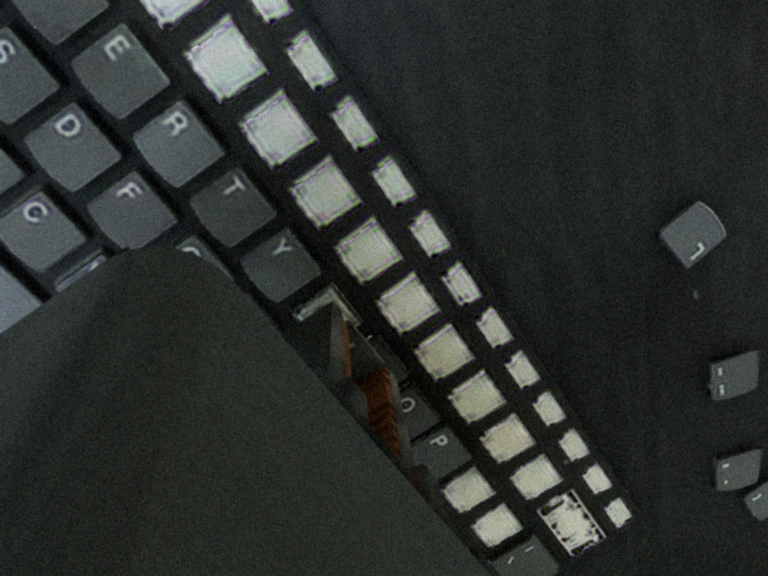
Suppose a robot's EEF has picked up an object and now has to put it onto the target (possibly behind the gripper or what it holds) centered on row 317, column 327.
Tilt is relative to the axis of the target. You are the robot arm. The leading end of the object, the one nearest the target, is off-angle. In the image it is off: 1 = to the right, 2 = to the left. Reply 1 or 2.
1

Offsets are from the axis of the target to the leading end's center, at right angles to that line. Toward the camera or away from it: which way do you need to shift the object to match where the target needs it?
Toward

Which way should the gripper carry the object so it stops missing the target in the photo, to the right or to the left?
It should carry it to the left.
